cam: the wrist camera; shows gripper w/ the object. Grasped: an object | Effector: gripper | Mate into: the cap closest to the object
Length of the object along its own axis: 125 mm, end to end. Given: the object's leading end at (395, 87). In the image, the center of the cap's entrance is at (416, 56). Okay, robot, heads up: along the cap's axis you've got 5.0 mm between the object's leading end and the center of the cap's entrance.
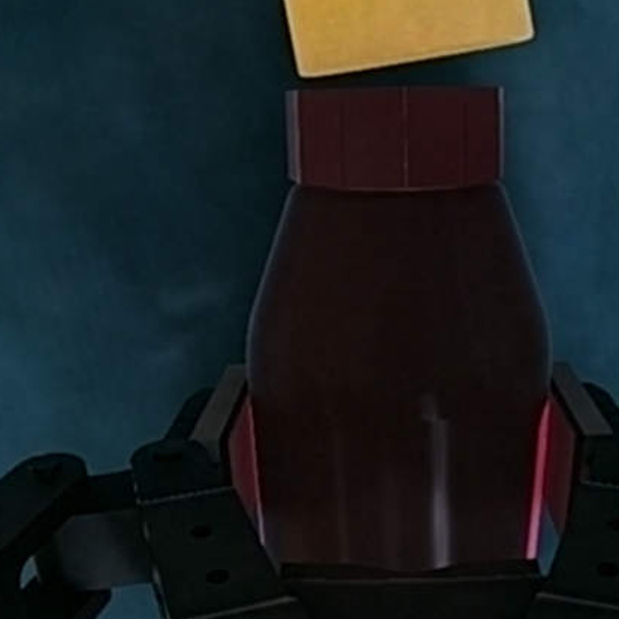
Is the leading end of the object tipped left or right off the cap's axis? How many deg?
9.2° right
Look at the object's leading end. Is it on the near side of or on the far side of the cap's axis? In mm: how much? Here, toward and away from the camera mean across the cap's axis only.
Can't tell exactly from this view: probably between 24.0 mm to the near side and 4.0 mm to the far side. A closer look or another angle would help.
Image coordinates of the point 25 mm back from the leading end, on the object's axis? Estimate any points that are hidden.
(397, 230)
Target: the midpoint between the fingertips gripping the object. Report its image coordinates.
(398, 413)
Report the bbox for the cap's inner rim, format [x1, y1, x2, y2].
[314, 38, 521, 75]
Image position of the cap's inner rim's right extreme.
(521, 40)
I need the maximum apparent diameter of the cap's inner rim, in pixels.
211
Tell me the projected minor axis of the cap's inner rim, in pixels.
9
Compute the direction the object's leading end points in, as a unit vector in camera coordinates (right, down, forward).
[-0.03, -0.96, -0.28]
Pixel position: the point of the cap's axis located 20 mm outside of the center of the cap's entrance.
(435, 162)
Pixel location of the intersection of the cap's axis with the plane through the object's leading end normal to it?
(421, 83)
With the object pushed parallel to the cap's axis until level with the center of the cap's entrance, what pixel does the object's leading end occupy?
(389, 58)
